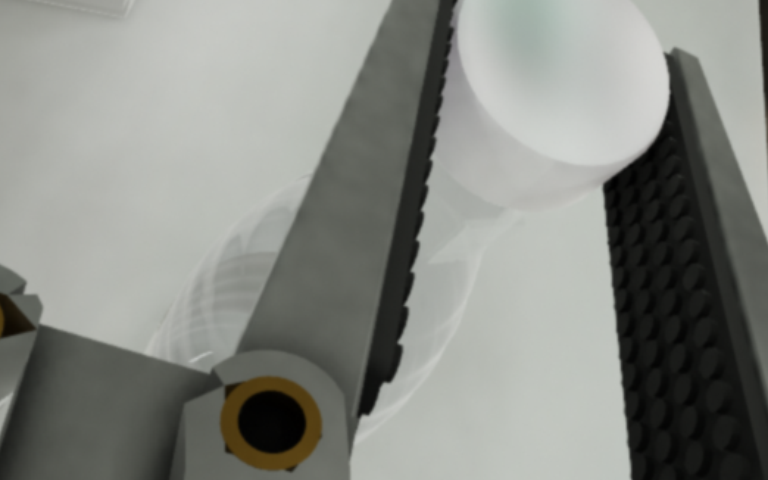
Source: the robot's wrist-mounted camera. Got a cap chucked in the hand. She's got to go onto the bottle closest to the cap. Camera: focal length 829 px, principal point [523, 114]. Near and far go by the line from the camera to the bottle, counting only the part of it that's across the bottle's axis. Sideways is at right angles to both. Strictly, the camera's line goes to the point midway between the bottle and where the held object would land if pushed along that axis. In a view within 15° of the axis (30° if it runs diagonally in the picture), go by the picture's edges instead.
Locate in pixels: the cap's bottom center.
[515, 113]
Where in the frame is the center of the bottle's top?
[476, 152]
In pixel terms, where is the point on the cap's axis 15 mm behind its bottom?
[557, 67]
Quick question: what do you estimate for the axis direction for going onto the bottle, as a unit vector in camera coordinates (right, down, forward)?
[-0.49, 0.49, 0.72]
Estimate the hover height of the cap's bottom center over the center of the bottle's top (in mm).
11.0 mm
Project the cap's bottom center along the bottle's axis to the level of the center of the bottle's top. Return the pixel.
[482, 146]
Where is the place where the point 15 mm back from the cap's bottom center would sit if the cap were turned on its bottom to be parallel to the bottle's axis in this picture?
[566, 61]
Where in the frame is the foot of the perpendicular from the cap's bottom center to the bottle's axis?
[509, 119]
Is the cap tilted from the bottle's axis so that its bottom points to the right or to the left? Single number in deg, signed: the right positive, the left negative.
1
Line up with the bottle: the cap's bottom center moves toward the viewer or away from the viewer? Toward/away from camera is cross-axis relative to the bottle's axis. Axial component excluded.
toward
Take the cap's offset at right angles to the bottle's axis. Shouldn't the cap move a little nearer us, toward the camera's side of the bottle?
Yes
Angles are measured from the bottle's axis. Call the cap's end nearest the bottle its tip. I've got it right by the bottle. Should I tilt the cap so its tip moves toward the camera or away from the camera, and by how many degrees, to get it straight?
Tip toward the camera, 8°
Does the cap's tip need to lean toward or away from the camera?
It needs to lean toward the camera.
